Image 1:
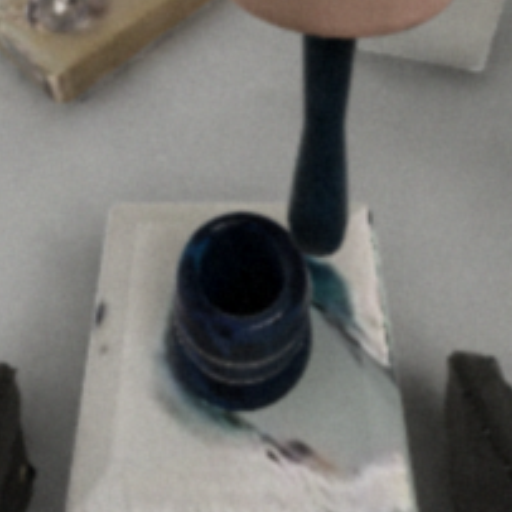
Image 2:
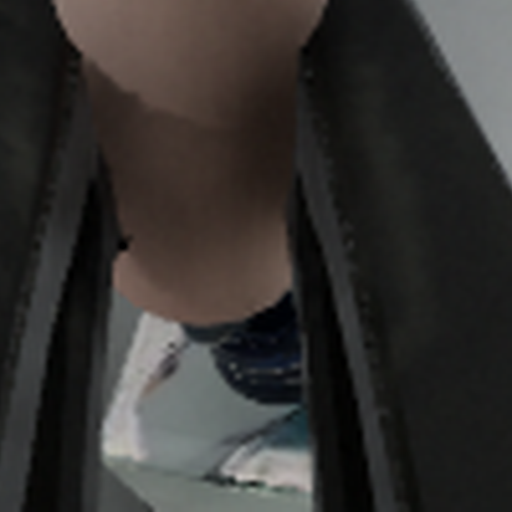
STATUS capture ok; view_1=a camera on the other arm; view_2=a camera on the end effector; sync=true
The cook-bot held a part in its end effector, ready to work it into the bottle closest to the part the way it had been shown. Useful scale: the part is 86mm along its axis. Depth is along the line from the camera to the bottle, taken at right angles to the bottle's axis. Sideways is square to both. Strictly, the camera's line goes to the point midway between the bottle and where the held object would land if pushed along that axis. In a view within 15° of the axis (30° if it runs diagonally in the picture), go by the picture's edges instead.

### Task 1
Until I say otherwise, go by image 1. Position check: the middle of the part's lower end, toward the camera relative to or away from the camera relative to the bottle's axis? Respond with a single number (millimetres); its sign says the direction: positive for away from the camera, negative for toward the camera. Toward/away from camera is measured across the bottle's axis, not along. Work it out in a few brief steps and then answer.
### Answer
Image 1: lower end at x=315, y=243, bottle at x=241, y=267
Image 2: lower end at x=208, y=326, bottle at x=258, y=293
Let g be the gap along the axis, d the offset away from image 1's camera, and s the offset to the right in image 1
s ≈ 6.0 mm
In image 1 it looks 1.8 mm out along the axis: 0.45 g + 0.89 d - 0.08 s = 1.8
In image 2 it looks -0.5 mm out along the axis: 0.41 g - 0.68 d - 0.61 s = -0.5
Solving: g = 6.5 mm, d = -0.7 mm
Answer: -0.7
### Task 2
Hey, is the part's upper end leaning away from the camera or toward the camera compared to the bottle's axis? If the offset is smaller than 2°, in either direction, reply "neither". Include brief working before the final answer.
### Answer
If it were straight, the part would be seen about 28° from end-on
It's seen about 41° from end-on
Its upper end leans 41 - 28 = 13° away from the camera, so its lower end points toward the camera
Answer: Away
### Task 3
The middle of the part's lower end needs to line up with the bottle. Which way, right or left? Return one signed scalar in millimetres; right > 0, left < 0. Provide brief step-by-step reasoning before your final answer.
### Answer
Lower end at x=315, y=243, bottle at x=241, y=267
Gap along the axis ≈ 6.5 mm
Pushed straight in, it lands at x=310, y=282
Its miss has a component of 69.9 px right
Scale that way ≈ 11.74 px/mm
Offset = 69.9 / 11.74 = 6.0 mm
Answer: -6.0
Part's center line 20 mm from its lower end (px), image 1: x=329, y=34
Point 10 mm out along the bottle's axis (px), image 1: x=242, y=204
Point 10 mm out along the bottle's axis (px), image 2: x=233, y=251
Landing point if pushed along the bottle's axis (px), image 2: x=226, y=350
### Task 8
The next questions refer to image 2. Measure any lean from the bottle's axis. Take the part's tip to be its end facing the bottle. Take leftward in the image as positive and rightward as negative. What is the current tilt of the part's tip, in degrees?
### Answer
9°
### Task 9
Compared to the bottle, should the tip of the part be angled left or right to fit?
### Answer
Right.
